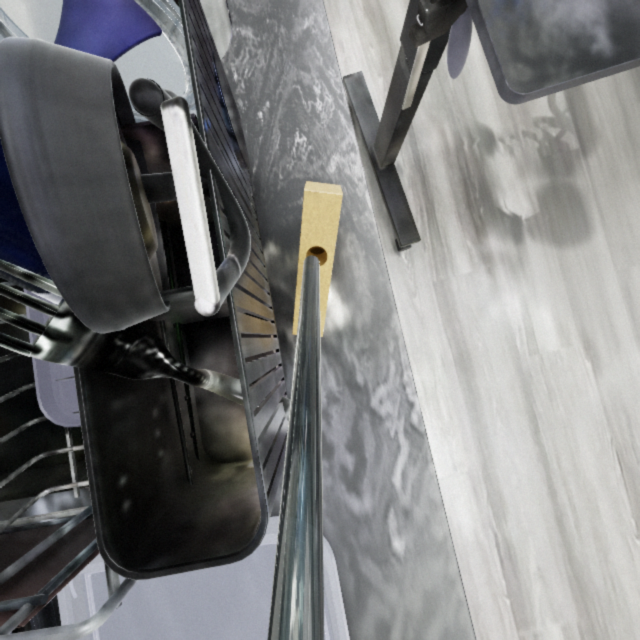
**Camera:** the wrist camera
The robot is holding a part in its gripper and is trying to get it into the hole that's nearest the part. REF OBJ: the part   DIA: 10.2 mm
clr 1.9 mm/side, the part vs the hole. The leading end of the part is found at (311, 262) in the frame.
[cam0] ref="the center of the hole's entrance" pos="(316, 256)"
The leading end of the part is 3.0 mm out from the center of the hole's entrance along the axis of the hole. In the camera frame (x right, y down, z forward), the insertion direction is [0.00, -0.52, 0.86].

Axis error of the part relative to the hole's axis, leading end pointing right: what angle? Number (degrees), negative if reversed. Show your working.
Leading end at (311, 262)
50 mm back along its center line: (310, 299)
If it were straight, that would be at (309, 298)
The difference has a component of 1.1 px right
At about 1.94 px/mm, that's 1.1 / 1.94 = 0.6 mm
Its rear end leans asin(0.6 / 50) = 1° that way, so its leading end points left
=> -1
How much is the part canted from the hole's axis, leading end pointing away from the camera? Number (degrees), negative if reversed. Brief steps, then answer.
If it were straight, the part would be seen about 21° from end-on
It's seen about 22° from end-on
Its rear end leans 22 - 21 = 1° farther from the camera, so its leading end points closer to the camera
=> -1
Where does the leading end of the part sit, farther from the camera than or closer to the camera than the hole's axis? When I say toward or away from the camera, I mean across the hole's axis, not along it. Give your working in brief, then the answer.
Leading end at (311, 262), hole at (316, 256)
Gap along the axis ≈ 3.0 mm
Pushed straight in, it lands at (311, 261)
Its miss has a component of 4.9 px farther from the camera
Scale that way ≈ 1.46 px/mm
Offset = 4.9 / 1.46 = 3.4 mm
=> farther
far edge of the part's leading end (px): (311, 270)
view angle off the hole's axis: 20°
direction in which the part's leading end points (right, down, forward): [-0.01, -0.53, 0.85]
